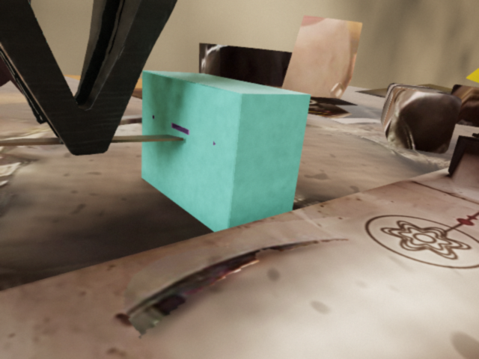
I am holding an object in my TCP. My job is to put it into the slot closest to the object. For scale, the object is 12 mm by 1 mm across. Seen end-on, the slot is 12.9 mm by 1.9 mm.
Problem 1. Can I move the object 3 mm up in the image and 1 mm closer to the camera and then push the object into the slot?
No. Tilt the object's back end 2° down in the image, pivoting on its leading end. Roll it 7° clockwise, as seen from its back end. Then make that move, and guide it straight in.

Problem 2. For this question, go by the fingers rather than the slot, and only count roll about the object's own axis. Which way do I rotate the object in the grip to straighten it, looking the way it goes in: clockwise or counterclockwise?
clockwise

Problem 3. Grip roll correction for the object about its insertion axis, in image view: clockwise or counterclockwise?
clockwise
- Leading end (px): [175, 137]
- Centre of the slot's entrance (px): [180, 128]
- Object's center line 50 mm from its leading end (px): [34, 141]
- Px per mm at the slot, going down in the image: 2.5
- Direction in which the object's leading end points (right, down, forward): [0.77, -0.10, 0.63]
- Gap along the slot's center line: 2 mm
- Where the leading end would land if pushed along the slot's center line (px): [179, 137]
